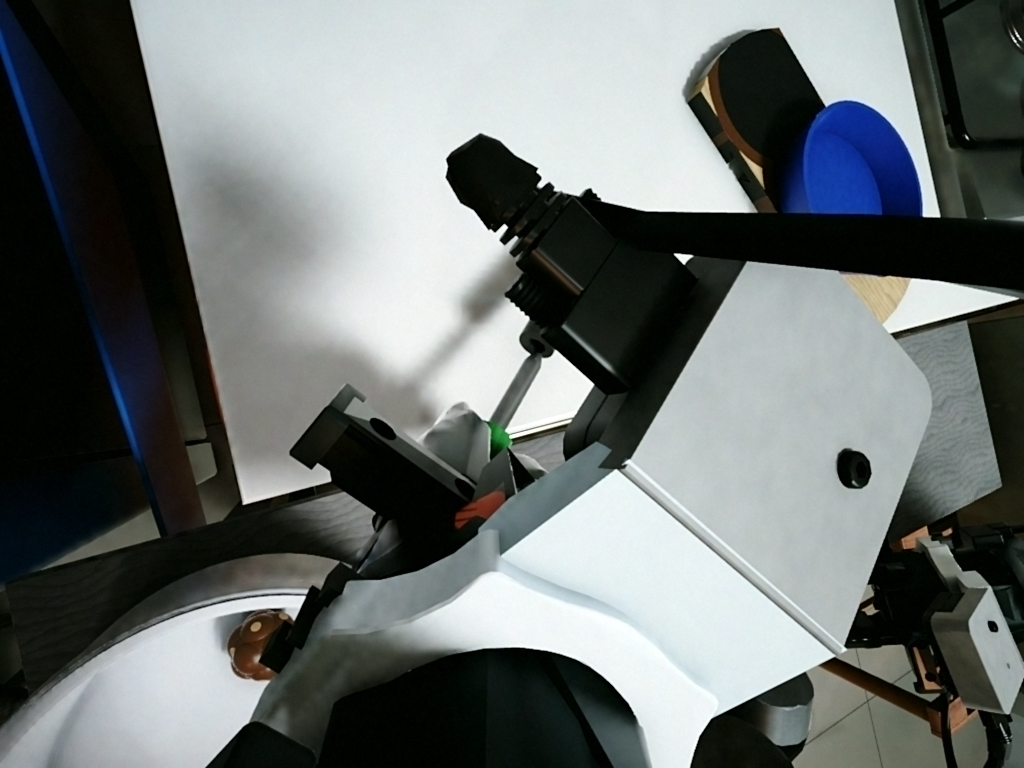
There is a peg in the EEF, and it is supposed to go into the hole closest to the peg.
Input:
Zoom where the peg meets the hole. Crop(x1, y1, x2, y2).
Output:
crop(490, 340, 590, 440)
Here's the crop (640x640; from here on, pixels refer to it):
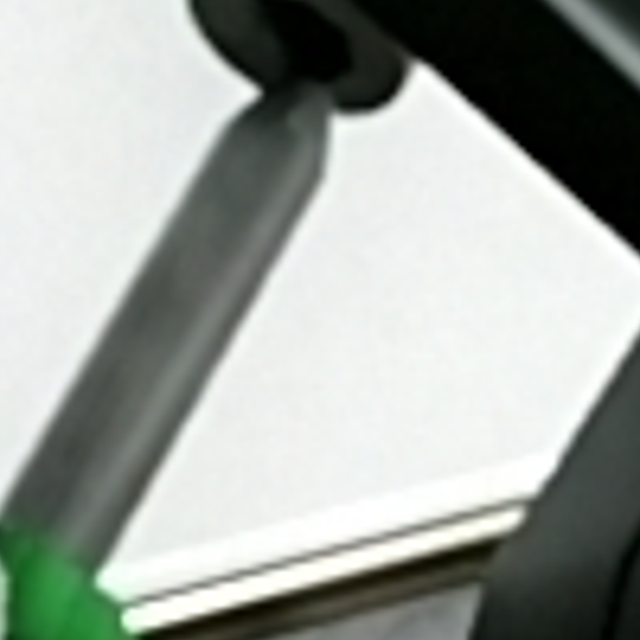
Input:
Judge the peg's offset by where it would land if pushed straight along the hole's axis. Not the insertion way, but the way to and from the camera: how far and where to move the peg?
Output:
1.8 mm closer to the camera
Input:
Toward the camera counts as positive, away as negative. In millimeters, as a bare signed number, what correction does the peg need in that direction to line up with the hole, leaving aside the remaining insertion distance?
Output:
1.8
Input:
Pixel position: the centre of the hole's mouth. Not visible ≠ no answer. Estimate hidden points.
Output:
(293, 37)
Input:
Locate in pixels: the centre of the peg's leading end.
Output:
(307, 91)
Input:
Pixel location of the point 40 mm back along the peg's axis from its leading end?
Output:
(9, 607)
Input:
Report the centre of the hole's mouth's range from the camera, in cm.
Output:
20.6 cm
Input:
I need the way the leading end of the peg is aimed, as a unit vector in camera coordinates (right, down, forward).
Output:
[0.45, -0.77, 0.45]
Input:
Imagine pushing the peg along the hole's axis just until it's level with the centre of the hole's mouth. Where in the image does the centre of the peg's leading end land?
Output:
(319, 69)
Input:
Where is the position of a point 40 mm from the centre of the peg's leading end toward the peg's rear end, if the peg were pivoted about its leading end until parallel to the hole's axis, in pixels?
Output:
(16, 608)
